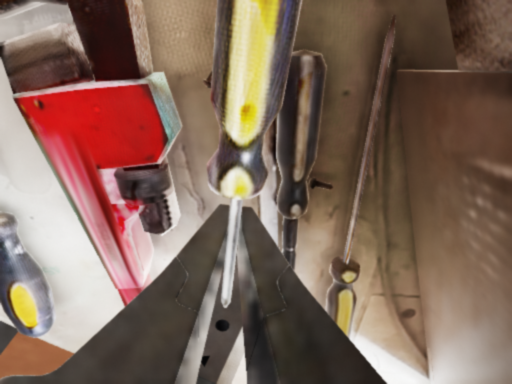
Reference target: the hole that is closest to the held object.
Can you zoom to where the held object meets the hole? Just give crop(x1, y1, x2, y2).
crop(180, 270, 280, 370)
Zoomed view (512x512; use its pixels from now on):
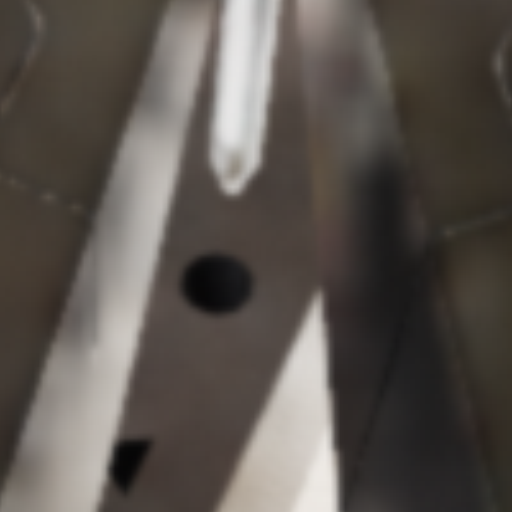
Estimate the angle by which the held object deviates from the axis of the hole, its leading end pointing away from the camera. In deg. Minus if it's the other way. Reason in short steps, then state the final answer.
Leading end at (231, 185)
10 mm back along its center line: (241, 112)
If it were straight, that would be at (241, 104)
The difference has a component of 7.1 px towards the camera
At about 8.94 px/mm, that's 7.1 / 8.94 = 0.8 mm
Its tail end leans asin(0.8 / 10) = 5° that way, so its leading end points away from the camera
So: 5
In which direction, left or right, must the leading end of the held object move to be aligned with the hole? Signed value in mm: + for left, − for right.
0.2
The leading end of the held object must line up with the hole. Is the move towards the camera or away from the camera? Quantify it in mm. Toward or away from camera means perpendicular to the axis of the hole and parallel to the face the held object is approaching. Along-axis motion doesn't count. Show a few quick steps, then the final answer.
Leading end at (231, 185), hole at (217, 283)
Gap along the axis ≈ 7.2 mm
Pushed straight in, it lands at (224, 240)
Its miss has a component of 43.2 px away from the camera
Scale that way ≈ 9.49 px/mm
Offset = 43.2 / 9.49 = 4.6 mm
So: Towards, 4.6 mm
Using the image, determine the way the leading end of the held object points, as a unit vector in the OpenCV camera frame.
[-0.14, 0.83, 0.54]
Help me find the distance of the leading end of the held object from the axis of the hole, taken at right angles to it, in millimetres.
4.6 mm
